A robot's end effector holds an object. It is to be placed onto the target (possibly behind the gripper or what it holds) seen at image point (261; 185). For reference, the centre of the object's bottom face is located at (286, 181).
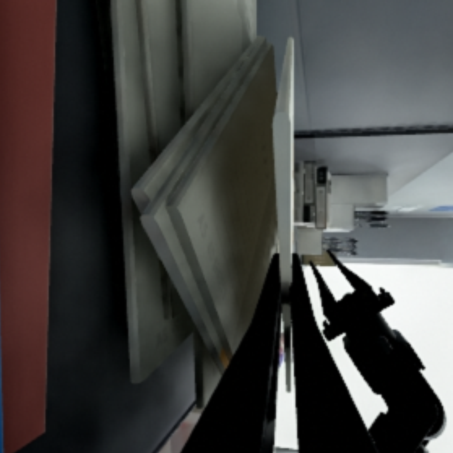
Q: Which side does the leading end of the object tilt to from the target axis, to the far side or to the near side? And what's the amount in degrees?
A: 5° to the near side
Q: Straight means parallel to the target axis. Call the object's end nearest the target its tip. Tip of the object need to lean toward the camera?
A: No
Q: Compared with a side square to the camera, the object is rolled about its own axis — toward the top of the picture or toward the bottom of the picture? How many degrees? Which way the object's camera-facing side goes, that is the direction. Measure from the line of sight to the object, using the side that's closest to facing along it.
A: 27° down
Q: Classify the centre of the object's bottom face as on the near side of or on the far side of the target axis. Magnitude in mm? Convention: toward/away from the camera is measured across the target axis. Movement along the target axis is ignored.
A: Unclear from this view: probably between 11 mm to the near side and 11 mm to the far side. I'd look again from closer, or from another side.
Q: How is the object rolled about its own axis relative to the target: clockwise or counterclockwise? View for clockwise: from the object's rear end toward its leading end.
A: Clockwise
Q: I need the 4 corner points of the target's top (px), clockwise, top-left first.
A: (273, 42), (284, 179), (246, 386), (177, 207)
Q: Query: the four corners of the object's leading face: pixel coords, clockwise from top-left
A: (287, 37), (290, 198), (286, 392), (271, 112)
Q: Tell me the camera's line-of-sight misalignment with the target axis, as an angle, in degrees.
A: 79
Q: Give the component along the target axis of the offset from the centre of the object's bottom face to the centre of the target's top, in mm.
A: 15
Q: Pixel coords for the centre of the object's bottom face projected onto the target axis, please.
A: (285, 185)
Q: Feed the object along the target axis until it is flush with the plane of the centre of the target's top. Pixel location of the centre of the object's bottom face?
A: (263, 182)
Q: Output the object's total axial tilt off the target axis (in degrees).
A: 5
